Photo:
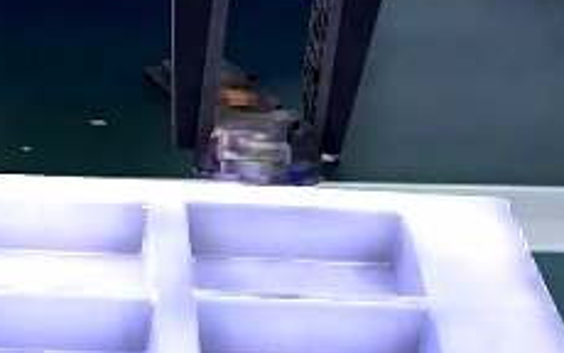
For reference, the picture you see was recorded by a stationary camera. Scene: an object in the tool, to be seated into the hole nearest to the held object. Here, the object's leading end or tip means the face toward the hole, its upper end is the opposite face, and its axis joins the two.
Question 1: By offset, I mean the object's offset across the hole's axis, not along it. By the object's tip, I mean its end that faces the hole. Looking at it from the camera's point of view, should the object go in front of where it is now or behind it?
front
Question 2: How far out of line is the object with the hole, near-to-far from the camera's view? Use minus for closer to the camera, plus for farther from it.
+4.6 mm
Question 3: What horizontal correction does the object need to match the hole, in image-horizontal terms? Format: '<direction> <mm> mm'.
right 10.0 mm
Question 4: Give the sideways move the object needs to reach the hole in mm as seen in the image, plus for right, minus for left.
+10.0 mm
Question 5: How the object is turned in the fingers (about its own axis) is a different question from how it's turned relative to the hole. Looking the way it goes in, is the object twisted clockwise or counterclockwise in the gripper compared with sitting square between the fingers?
It's twisted clockwise in the gripper.
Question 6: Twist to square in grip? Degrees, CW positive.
-5°
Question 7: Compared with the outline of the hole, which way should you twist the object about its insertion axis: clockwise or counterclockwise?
Twist it counterclockwise.
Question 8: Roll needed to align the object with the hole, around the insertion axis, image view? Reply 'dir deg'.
ccw 4
